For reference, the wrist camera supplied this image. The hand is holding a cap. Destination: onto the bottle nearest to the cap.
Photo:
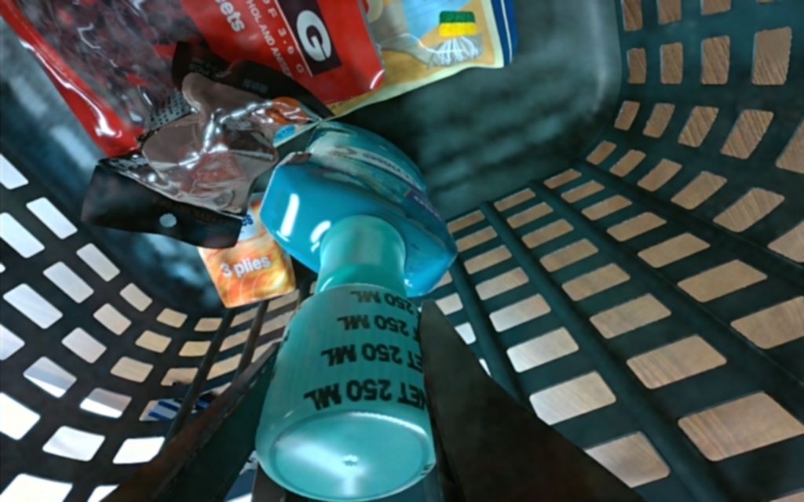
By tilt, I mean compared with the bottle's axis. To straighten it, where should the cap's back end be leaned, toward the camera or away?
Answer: It should be leaned toward the camera.
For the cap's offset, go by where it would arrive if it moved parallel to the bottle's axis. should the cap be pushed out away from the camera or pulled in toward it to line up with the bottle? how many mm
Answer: pulled in toward the camera, 2.6 mm
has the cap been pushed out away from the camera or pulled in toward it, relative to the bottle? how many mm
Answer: pushed out away from the camera, 2.6 mm
